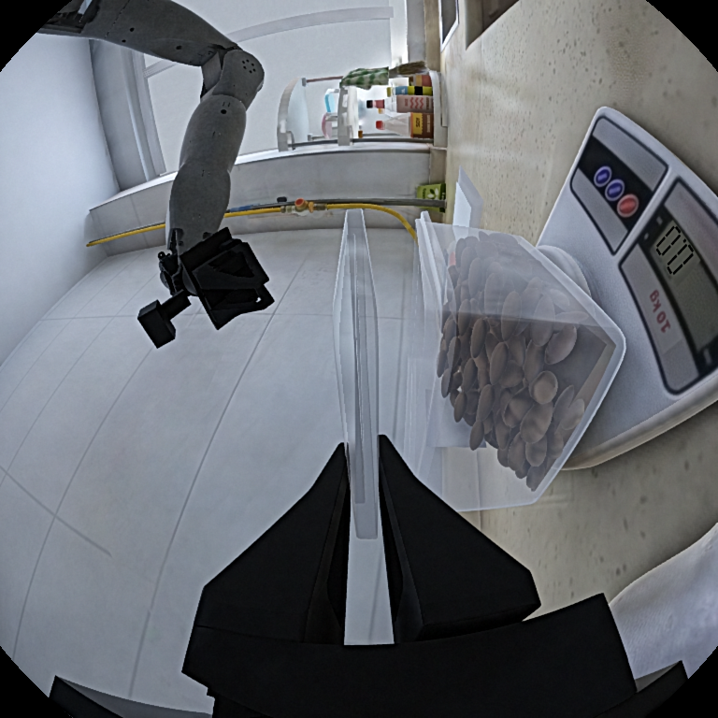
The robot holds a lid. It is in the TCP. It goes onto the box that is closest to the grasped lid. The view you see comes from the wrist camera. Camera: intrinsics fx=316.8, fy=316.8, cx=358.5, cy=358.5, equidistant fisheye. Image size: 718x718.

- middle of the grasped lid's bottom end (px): [369, 348]
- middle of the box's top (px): [413, 345]
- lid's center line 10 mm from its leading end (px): [350, 349]
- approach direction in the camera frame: [0.99, 0.06, -0.13]
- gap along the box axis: 24 mm
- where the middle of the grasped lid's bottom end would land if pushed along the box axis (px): [414, 351]
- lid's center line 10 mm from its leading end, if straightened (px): [350, 347]
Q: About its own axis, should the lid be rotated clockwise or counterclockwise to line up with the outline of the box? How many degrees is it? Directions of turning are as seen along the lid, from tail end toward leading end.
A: 0 degrees
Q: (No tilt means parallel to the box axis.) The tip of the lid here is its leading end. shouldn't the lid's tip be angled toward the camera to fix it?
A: yes
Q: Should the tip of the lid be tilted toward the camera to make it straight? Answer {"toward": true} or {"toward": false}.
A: {"toward": true}
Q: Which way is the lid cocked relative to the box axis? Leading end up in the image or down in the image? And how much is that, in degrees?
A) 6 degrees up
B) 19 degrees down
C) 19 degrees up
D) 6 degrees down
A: A
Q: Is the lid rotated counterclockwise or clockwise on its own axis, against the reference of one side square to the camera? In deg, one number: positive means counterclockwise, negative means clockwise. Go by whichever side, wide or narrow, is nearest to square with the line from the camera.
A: -34
